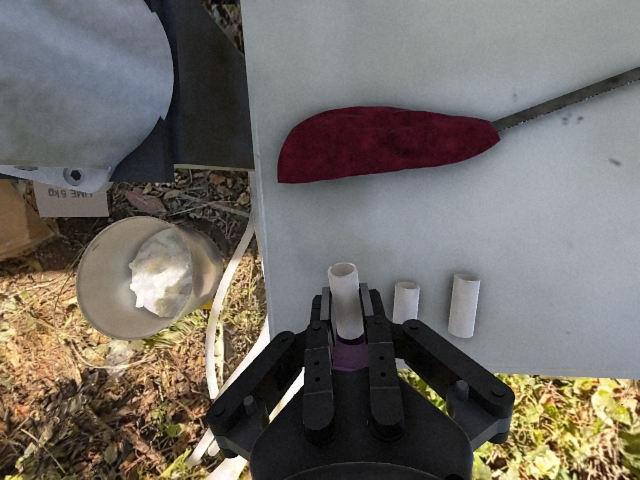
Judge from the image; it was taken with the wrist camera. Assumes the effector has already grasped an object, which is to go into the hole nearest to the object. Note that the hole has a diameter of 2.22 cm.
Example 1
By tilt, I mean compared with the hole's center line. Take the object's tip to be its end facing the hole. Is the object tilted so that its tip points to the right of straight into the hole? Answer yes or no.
yes
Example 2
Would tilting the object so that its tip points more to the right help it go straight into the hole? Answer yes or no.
no
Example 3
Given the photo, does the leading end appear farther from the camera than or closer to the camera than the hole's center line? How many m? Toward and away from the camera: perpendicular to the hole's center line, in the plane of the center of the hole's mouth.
Closer, 0.0017 m
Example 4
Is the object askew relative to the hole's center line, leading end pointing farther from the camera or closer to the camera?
Farther
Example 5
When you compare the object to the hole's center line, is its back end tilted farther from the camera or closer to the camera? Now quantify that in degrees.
Closer, 13°
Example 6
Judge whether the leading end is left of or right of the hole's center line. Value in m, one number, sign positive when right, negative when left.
-0.0003
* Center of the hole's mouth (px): x=350, y=336
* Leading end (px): x=350, y=329
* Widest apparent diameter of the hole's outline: 31 px
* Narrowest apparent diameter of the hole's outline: 16 px
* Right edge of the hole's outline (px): x=366, y=338
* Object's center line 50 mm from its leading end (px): x=342, y=269
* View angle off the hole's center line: 61°
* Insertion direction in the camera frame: [-0.03, 0.98, 0.21]
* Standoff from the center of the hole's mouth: 0.0065 m
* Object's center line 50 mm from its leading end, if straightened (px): x=354, y=262
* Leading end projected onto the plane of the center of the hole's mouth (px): x=350, y=338
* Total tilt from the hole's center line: 16°
